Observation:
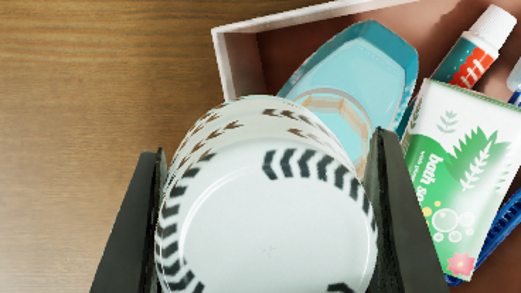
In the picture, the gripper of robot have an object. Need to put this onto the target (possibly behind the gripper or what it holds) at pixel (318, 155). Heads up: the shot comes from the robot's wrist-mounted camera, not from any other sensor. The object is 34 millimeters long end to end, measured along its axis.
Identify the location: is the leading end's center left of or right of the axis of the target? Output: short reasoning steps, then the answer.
Leading end at (259, 177), target at (318, 155)
Gap along the axis ≈ 39.0 mm
Pushed straight on, it lands at (284, 140)
Its miss has a component of 34.4 px left
Scale that way ≈ 3.88 px/mm
Offset = 34.4 / 3.88 = 8.9 mm
Final answer: Left
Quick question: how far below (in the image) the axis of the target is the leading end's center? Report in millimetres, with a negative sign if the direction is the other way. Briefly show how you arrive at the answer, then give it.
Leading end at (259, 177), target at (318, 155)
Gap along the axis ≈ 39.0 mm
Pushed straight on, it lands at (284, 140)
Its miss has a component of 13.8 px up in the image
Scale that way ≈ 3.86 px/mm
Offset = 13.8 / 3.86 = 3.6 mm
Final answer: -3.6
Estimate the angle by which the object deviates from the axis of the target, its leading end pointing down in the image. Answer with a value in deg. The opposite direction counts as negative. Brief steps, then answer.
Leading end at (259, 177)
30 mm back along its center line: (266, 240)
If it were straight, that would be at (223, 228)
The difference has a component of 11.4 px down in the image
At about 6.9 px/mm, that's 11.4 / 6.9 = 1.7 mm
Its tail end leans asin(1.7 / 30) = 3° that way, so its leading end points up in the image
Final answer: -3
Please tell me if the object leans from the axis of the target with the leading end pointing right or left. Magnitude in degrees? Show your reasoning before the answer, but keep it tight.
Leading end at (259, 177)
30 mm back along its center line: (266, 240)
If it were straight, that would be at (223, 228)
The difference has a component of 42.1 px right
At about 6.95 px/mm, that's 42.1 / 6.95 = 6.1 mm
Its tail end leans asin(6.1 / 30) = 12° that way, so its leading end points left
Final answer: Left, 12°
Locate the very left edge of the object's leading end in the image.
(173, 180)
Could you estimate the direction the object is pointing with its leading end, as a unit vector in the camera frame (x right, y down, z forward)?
[-0.10, -0.12, 0.99]
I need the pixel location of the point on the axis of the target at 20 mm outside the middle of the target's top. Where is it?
(312, 173)
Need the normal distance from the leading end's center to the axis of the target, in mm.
9.5 mm
